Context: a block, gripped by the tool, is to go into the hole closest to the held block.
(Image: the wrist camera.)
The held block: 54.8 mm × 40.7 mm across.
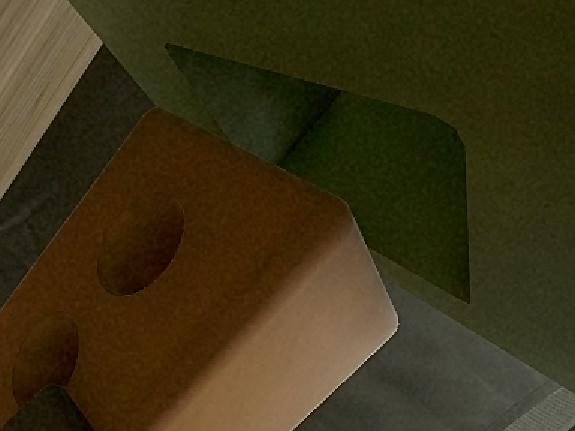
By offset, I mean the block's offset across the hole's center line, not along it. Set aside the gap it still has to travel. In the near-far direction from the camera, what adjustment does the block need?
Move it nearer the camera.

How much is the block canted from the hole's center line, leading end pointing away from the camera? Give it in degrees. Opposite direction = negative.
0.2

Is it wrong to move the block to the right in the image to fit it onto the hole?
No

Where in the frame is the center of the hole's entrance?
[312, 171]

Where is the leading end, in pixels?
[277, 206]

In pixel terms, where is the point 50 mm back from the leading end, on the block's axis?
[121, 384]

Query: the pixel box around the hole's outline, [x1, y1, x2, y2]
[158, 40, 470, 306]

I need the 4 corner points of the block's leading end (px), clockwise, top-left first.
[154, 98], [356, 197], [405, 318], [244, 210]

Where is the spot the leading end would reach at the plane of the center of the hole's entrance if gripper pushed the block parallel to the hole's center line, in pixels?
[305, 173]

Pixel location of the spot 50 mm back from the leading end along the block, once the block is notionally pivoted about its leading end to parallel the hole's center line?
[123, 386]
